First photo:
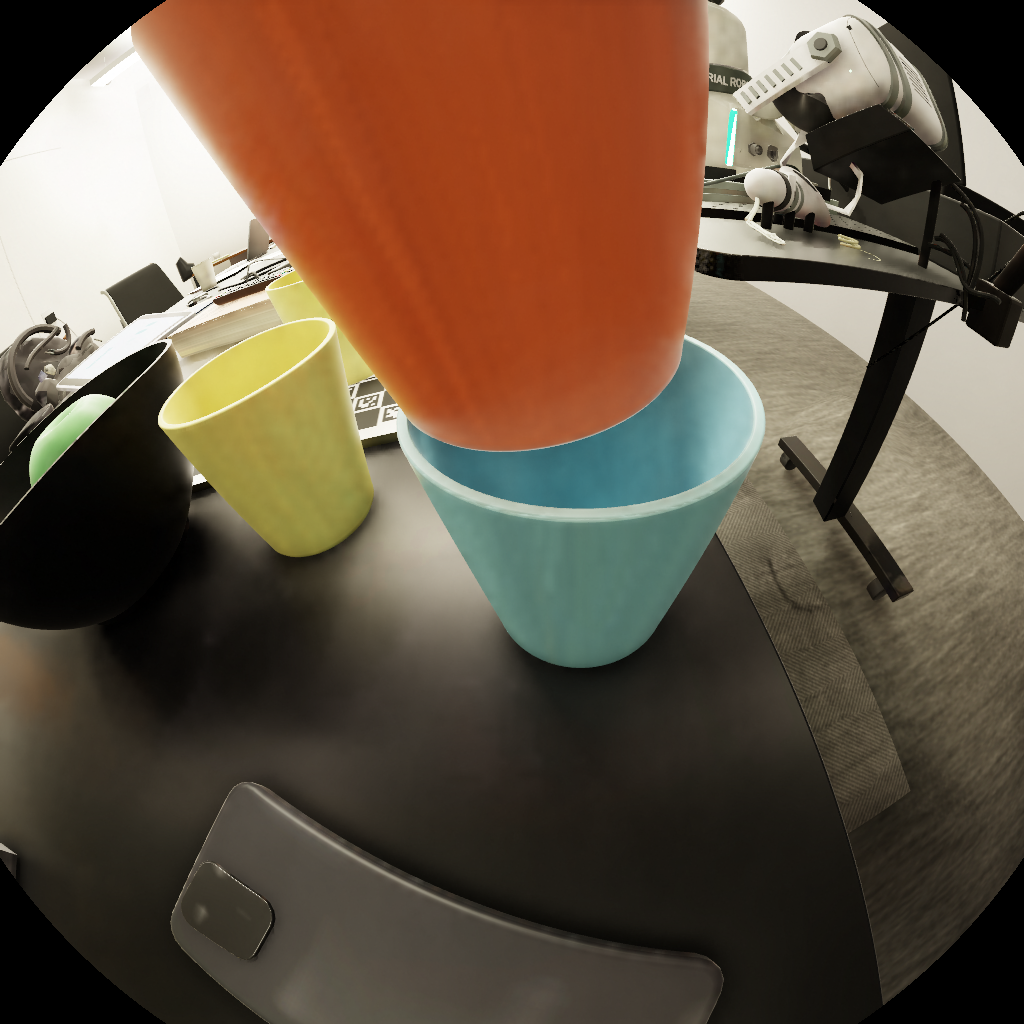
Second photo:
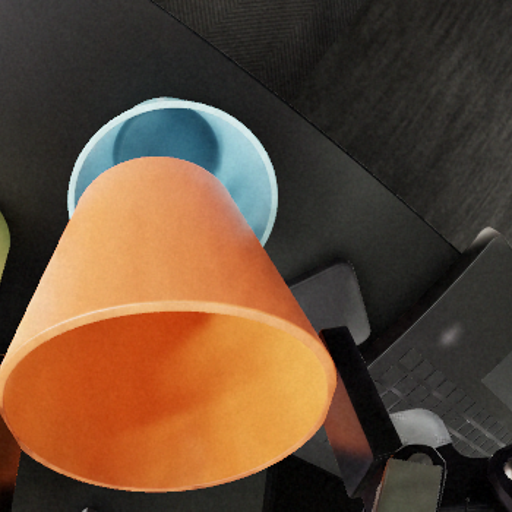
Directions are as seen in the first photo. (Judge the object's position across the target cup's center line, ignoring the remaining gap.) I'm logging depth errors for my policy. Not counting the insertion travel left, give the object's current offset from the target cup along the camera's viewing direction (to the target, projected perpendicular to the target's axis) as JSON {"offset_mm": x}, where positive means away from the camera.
{"offset_mm": 0.7}

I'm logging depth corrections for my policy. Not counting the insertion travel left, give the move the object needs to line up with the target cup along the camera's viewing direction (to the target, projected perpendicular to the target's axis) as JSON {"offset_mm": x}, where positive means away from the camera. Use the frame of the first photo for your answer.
{"offset_mm": -0.7}

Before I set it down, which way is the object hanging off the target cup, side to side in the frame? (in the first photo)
Left

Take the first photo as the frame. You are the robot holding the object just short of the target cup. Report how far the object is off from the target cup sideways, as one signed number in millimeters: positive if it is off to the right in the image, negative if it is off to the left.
-8.7 mm

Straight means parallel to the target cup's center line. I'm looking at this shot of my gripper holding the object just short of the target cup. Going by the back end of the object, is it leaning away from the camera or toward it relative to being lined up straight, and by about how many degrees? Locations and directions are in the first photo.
Toward the camera, 7.8°

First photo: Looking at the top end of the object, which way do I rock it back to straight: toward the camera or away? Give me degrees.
Away from the camera, 7.8°

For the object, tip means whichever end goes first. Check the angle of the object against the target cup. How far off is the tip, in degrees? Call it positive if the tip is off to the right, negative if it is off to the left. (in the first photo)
+6.5°

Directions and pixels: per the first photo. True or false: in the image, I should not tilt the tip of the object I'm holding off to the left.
False

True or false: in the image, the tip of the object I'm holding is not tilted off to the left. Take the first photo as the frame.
True
